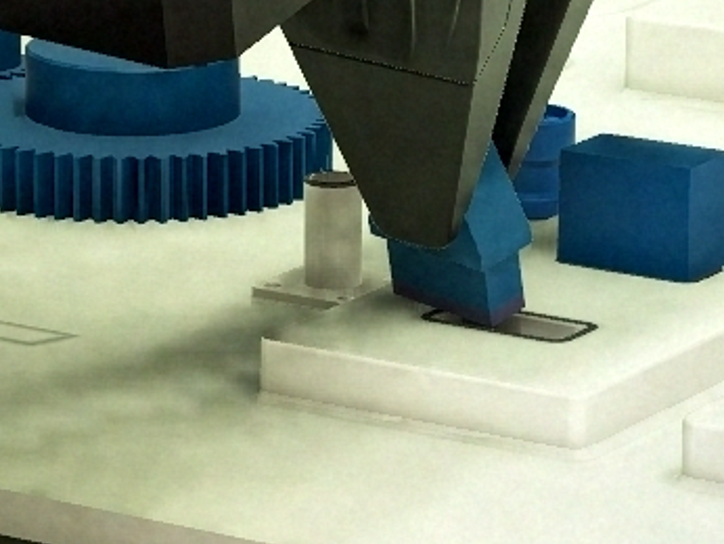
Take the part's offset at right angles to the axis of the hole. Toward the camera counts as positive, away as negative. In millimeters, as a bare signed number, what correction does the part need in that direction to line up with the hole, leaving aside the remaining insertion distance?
4.7
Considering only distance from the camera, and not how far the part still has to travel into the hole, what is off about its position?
It is too far from the camera
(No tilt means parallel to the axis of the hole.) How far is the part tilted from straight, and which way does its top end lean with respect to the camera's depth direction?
13 degrees, top end toward the camera
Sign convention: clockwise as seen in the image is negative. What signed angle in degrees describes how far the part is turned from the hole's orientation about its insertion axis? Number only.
-12
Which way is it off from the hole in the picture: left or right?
Left
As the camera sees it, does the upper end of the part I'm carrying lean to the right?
No
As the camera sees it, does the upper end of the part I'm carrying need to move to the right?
Yes
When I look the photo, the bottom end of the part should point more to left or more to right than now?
left
